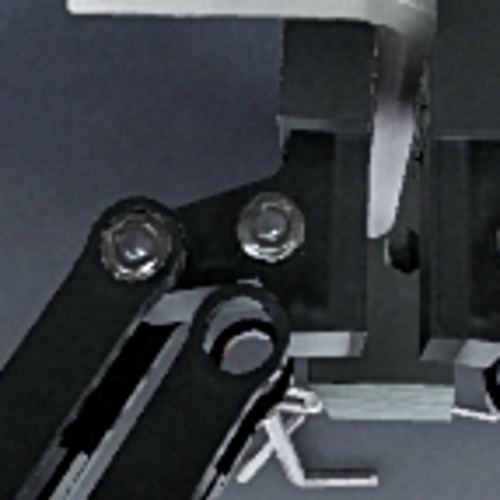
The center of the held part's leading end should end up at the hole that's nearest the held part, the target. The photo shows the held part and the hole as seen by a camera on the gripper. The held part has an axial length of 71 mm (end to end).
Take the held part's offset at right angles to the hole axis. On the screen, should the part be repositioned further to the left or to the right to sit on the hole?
It should be repositioned further to the right.
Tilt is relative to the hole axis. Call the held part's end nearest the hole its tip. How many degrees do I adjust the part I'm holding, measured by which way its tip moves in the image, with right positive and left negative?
5°
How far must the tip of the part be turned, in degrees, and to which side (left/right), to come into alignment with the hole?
5 degrees, right
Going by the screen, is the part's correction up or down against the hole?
The correction is up on the screen.
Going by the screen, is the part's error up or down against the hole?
The error is down on the screen.
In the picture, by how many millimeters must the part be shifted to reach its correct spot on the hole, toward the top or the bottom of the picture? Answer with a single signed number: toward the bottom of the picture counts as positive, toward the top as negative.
-3 mm
